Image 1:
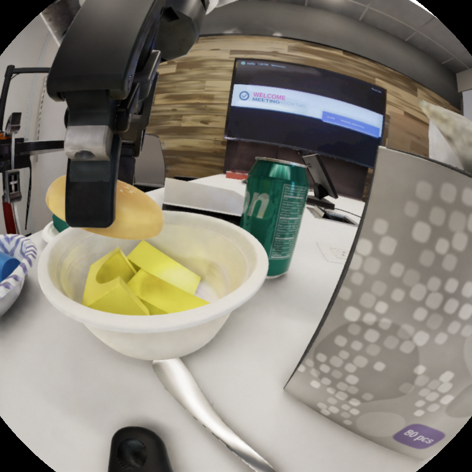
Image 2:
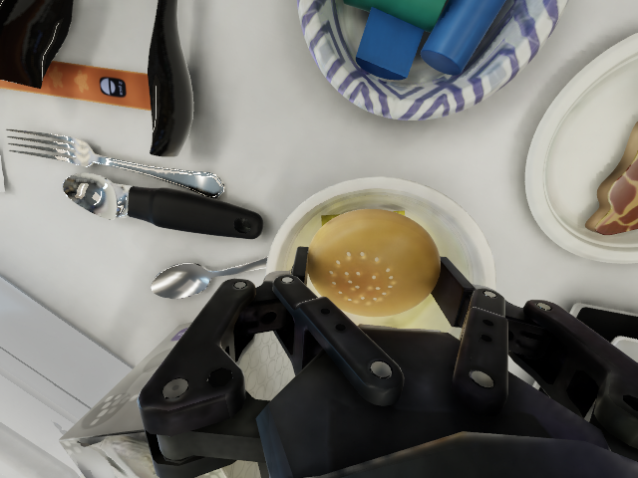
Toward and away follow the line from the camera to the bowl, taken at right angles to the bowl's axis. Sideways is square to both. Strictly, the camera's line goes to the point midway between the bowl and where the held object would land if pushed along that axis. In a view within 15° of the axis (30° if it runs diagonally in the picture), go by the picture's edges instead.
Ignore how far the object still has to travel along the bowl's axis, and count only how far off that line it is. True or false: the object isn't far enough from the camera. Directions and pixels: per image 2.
True
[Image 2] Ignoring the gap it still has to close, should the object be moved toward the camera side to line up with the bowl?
No
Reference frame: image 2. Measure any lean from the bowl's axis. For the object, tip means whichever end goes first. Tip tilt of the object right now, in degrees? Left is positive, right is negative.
-2°
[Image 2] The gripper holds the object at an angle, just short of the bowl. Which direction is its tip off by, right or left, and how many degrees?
Right, 2 degrees
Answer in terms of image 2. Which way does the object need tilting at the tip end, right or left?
Left
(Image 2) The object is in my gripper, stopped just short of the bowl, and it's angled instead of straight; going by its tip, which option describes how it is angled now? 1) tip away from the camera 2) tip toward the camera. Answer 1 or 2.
2
